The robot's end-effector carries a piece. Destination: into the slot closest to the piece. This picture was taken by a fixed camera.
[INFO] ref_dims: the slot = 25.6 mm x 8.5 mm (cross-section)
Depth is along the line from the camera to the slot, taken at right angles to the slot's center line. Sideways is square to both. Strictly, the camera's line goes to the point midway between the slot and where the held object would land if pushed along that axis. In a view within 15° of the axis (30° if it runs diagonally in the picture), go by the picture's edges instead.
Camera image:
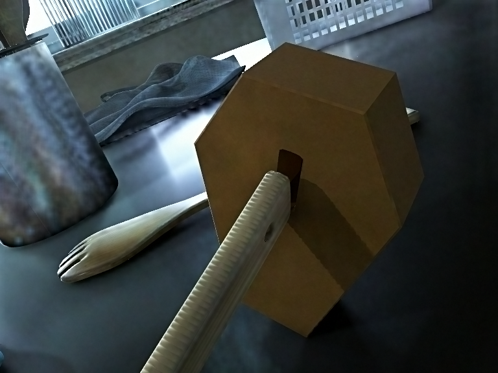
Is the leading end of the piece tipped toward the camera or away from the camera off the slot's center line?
Toward

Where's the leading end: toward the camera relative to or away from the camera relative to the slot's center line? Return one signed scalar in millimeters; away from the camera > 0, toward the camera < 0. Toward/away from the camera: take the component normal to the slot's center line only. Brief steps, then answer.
Leading end at [282, 190], slot at [287, 182]
Gap along the axis ≈ 2.6 mm
Pushed straight in, it lands at [285, 186]
Its miss has a component of 3.8 px away from the camera
Scale that way ≈ 2.09 px/mm
Offset = 3.8 / 2.09 = 1.8 mm
Answer: +1.8

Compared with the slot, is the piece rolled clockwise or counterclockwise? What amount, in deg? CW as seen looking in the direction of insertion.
1° counterclockwise
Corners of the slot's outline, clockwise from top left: [279, 147], [303, 156], [294, 214], [272, 204]
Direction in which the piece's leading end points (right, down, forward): [0.50, -0.72, 0.48]
